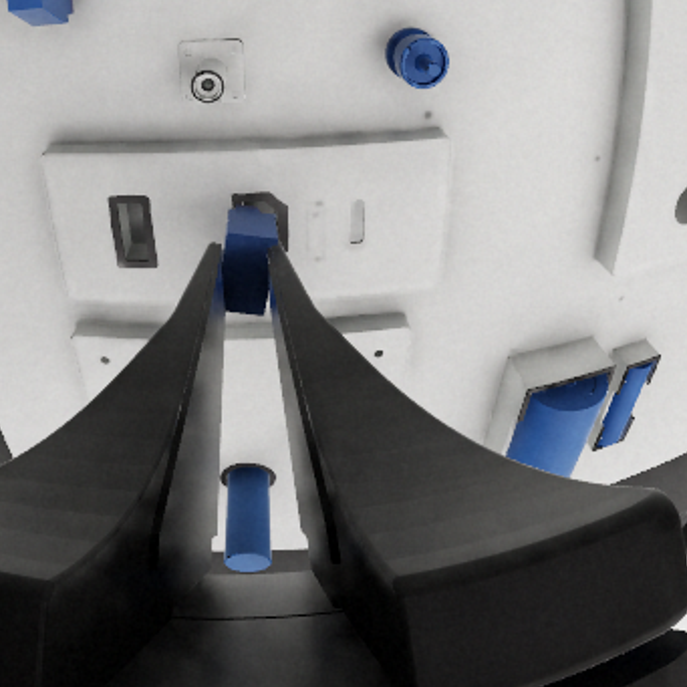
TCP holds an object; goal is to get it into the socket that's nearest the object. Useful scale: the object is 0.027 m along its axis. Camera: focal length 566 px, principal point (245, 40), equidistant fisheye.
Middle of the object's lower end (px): (245, 233)
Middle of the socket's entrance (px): (260, 230)
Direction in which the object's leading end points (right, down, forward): [-0.01, -0.05, 1.00]
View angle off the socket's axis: 29°
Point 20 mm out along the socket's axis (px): (262, 267)
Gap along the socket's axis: 2 mm
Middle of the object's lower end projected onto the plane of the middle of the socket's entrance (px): (245, 230)
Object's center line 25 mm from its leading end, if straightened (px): (244, 282)
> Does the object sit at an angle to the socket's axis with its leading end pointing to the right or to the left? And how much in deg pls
Left, 1°
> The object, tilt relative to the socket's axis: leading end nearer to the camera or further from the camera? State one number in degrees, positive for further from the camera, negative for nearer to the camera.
7
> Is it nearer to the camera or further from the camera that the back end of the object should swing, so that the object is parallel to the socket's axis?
Further
